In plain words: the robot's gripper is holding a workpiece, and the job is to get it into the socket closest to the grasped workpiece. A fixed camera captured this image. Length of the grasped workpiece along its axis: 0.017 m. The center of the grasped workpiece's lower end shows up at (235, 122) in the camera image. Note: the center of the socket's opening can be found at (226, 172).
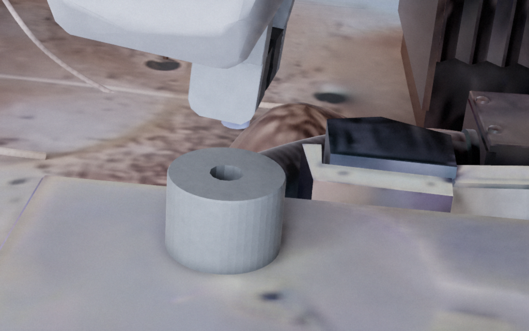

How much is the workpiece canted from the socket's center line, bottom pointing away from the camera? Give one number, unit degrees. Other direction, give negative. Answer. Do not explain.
1.1
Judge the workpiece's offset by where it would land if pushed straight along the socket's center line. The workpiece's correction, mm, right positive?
-1.6 mm
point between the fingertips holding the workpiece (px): (233, 99)
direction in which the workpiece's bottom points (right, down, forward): [-0.10, 0.88, 0.46]
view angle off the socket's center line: 62.9 deg
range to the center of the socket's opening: 27.9 cm
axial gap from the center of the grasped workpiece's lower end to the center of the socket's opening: 15.4 mm
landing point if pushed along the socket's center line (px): (232, 172)
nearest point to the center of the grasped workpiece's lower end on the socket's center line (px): (229, 123)
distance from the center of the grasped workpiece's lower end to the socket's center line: 1.7 mm
